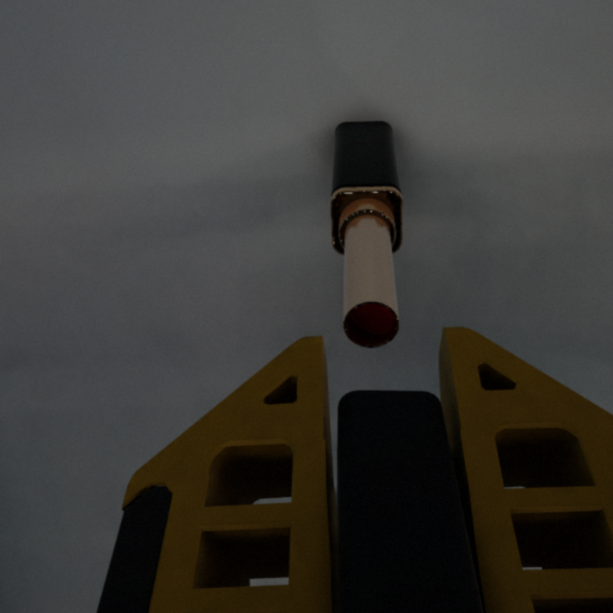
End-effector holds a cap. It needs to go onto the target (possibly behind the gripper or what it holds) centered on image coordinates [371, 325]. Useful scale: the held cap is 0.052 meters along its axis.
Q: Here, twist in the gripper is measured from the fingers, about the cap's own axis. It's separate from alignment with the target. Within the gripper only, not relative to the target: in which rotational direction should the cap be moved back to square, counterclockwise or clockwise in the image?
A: Counterclockwise

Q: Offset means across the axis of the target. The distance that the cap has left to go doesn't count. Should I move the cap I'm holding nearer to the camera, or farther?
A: I should move it nearer.

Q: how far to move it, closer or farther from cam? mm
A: closer, 6.1 mm

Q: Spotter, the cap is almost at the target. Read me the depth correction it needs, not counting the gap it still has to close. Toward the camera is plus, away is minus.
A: +6.1 mm

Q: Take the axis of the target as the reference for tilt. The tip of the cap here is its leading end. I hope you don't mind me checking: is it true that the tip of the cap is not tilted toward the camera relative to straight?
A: Yes

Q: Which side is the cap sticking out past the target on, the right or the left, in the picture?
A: right

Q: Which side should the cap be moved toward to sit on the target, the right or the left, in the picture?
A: left
